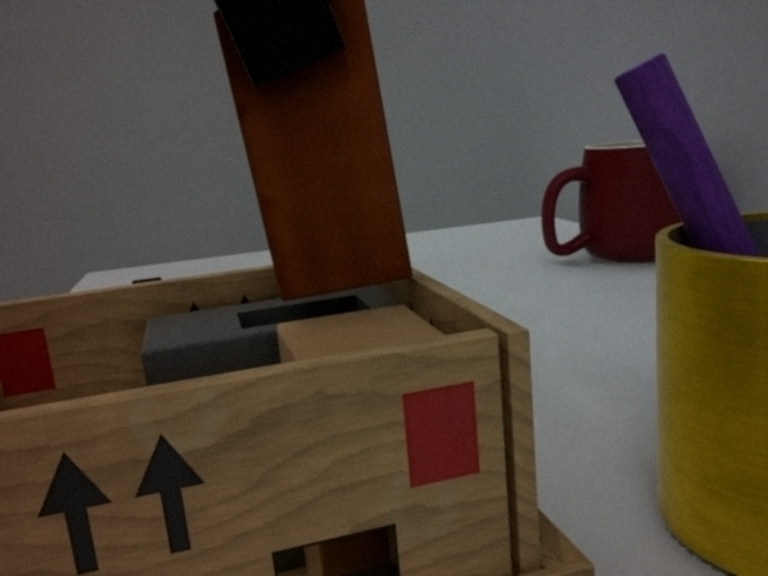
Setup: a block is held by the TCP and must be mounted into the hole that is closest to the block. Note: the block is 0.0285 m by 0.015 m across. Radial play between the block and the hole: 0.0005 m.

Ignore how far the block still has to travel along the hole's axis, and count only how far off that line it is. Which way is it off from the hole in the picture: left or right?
Right

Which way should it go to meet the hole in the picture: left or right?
Left

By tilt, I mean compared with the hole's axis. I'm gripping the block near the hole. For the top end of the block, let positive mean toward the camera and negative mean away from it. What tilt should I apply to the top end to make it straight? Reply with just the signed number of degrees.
-5

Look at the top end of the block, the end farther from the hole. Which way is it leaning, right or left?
Left

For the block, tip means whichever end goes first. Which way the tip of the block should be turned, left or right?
It should be turned to the left.

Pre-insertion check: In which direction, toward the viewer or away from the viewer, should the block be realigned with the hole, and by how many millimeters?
Away from the viewer, 8.9 mm

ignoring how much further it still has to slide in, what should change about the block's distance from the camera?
make it farther

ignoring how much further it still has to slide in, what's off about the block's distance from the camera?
it's too close
